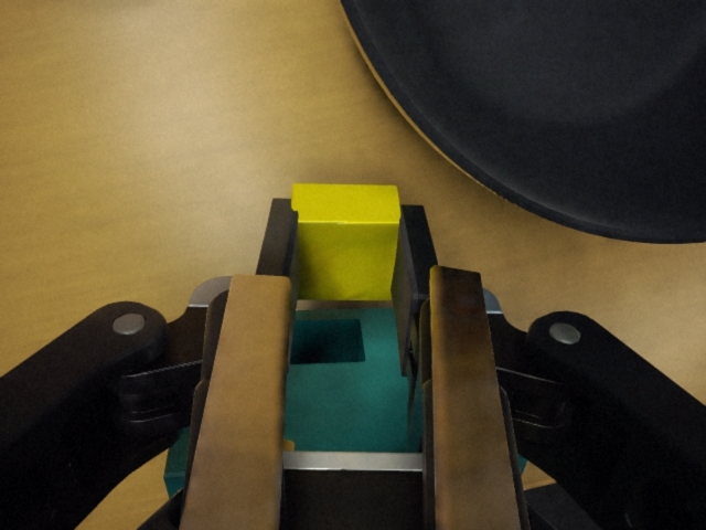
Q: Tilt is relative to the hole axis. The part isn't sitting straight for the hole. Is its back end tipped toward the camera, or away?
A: Toward
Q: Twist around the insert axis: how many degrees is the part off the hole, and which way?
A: 3°, clockwise
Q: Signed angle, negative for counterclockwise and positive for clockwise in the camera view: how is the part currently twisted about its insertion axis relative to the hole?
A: 3°
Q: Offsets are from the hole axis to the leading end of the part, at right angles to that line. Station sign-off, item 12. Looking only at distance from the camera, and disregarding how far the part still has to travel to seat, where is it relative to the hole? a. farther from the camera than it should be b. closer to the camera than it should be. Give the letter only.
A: b
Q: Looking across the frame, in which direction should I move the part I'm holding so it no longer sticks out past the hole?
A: To the left.
